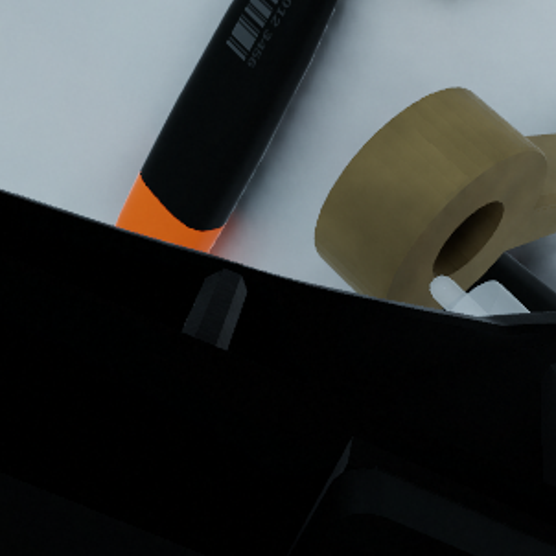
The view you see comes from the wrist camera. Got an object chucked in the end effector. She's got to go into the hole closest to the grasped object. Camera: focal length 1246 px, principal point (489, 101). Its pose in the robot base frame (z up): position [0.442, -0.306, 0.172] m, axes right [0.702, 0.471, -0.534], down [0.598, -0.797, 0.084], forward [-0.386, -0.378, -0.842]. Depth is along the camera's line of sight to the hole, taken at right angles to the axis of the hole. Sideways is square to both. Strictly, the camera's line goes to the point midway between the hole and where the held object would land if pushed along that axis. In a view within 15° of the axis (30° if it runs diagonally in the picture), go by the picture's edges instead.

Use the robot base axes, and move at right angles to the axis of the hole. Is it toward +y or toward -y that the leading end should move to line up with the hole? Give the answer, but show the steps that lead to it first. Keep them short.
Move toward the bottom of the picture ≈ -7.9 mm, along [0.00, -0.86, 0.52]
Move further from the camera ≈ 0.3 mm, along [0.00, -0.52, -0.86]
y: -7.9 × -0.86 + 0.3 × -0.52 = 6.6 mm
Final answer: +y
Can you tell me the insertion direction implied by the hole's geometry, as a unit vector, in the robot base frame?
[-1.00, 0.00, 0.00]
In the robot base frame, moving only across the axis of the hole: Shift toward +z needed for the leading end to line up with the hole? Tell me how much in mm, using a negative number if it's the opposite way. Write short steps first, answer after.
Move toward the bottom of the picture ≈ -7.9 mm, along [0.00, -0.86, 0.52]
Move further from the camera ≈ 0.3 mm, along [0.00, -0.52, -0.86]
z: -7.9 × 0.52 + 0.3 × -0.86 = -4.4 mm
Final answer: -4.4
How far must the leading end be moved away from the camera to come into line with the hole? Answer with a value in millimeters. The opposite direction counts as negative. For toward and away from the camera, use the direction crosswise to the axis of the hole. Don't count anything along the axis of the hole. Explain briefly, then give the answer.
Leading end at (434, 280), hole at (468, 239)
Gap along the axis ≈ 0.4 mm
Pushed straight in, it lands at (432, 278)
Its miss has a component of 0.6 px nearer to the camera
Scale that way ≈ 2.2 px/mm
Offset = 0.6 / 2.2 = 0.3 mm
Final answer: 0.3
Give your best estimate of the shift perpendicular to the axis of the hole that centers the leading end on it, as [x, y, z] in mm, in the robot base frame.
[0.0, 6.6, -4.3]
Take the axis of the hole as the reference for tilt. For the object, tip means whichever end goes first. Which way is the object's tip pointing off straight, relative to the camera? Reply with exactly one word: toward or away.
away
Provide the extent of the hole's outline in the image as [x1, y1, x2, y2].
[432, 201, 503, 277]
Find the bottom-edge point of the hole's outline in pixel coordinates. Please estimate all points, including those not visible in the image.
(434, 276)
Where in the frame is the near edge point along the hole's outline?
(457, 227)
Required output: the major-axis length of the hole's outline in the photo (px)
99 px
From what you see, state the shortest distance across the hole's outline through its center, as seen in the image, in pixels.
32 px
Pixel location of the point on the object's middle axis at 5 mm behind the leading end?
(456, 302)
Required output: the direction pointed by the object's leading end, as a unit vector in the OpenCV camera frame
[-0.68, -0.58, 0.45]
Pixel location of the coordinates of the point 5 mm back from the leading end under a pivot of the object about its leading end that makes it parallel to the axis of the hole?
(457, 302)
